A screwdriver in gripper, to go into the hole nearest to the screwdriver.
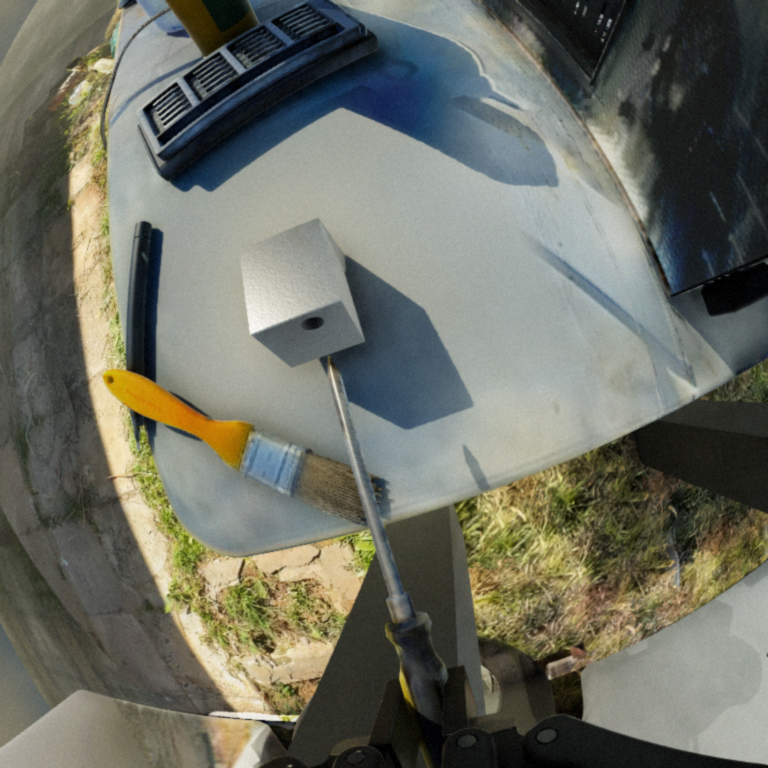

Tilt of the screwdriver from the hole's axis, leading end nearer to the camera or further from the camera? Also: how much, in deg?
nearer, 1°
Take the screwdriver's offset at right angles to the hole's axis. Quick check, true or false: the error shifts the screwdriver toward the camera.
True
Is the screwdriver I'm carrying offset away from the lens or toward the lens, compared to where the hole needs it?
It's offset toward the lens.
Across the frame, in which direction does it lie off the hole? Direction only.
right
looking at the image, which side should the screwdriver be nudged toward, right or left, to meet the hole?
left
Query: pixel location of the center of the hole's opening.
(312, 323)
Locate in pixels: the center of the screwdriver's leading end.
(329, 356)
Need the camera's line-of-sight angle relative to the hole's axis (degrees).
61°
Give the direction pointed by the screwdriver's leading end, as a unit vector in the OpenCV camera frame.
[-0.27, -0.92, 0.30]
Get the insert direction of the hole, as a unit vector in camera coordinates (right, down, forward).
[-0.28, -0.91, 0.31]
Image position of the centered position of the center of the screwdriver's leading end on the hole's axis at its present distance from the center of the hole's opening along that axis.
(321, 362)
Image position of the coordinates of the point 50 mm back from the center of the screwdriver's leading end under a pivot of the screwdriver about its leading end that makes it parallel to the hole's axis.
(367, 495)
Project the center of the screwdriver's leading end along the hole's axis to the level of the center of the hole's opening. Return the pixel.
(319, 317)
